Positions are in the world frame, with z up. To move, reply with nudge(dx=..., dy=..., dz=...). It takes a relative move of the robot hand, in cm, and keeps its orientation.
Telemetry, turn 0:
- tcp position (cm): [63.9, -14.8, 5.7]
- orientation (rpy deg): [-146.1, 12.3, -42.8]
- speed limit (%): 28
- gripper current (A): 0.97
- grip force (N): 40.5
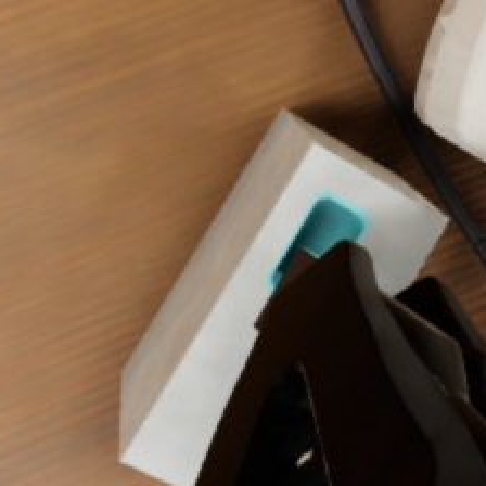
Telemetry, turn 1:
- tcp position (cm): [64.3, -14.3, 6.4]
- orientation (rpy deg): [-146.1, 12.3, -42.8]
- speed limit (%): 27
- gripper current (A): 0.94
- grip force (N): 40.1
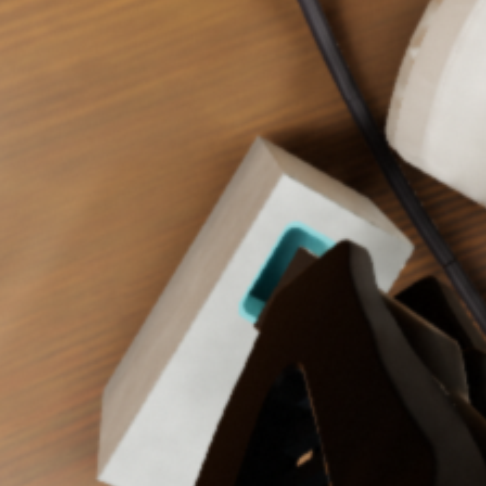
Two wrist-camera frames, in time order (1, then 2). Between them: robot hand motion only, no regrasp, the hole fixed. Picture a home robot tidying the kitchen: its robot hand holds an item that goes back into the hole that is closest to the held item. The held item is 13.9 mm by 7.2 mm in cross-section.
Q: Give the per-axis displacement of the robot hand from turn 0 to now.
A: [0.4, 0.5, 0.7]
